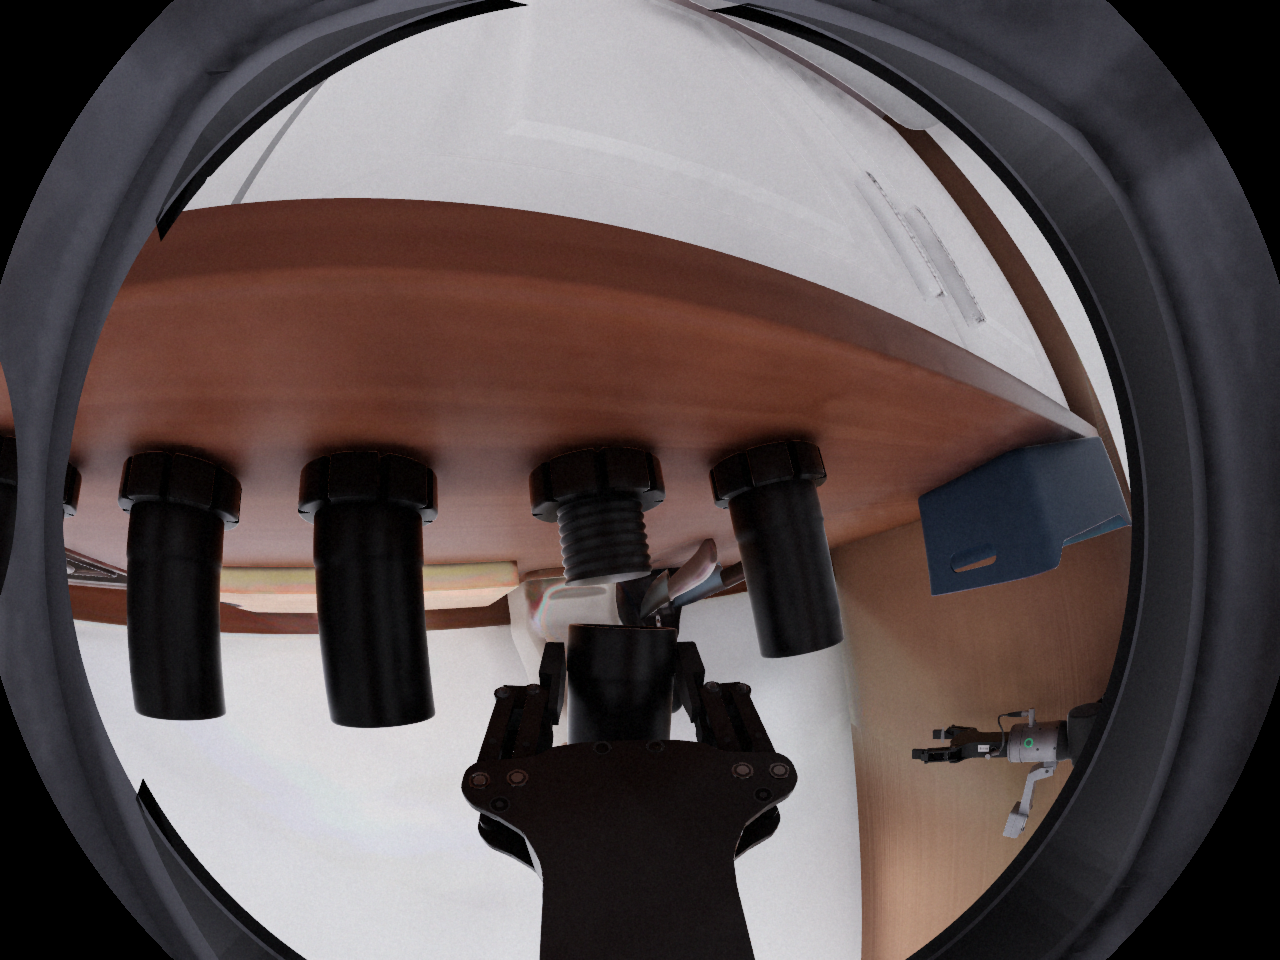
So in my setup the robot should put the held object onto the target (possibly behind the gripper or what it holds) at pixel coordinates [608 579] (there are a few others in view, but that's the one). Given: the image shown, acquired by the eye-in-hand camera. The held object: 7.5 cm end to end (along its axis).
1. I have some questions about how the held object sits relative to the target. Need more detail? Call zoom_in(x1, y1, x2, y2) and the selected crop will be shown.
zoom_in(480, 510, 750, 780)
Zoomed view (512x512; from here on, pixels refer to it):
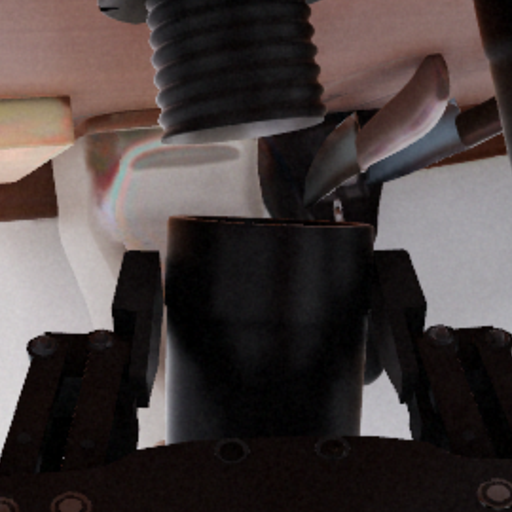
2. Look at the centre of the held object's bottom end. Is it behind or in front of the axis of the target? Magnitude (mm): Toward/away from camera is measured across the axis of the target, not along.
Hard to tell from this view: somewhere between 9.0 mm in front and 9.0 mm behind. A closer look or another angle would help.
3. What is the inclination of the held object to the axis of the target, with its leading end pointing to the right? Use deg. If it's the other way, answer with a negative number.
11
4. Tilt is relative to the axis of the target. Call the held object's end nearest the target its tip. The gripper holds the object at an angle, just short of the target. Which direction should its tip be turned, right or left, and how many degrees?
Left, 11 degrees
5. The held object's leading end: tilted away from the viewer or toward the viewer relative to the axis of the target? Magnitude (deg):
toward, 1°
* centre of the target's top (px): (243, 132)
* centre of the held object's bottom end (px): (271, 221)
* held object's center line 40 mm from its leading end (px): (263, 404)
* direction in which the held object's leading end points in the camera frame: [0.04, -0.96, 0.28]
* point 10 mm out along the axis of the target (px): (250, 179)
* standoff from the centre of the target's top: 19.3 mm
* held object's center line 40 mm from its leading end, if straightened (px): (300, 403)
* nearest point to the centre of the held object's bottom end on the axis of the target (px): (256, 223)
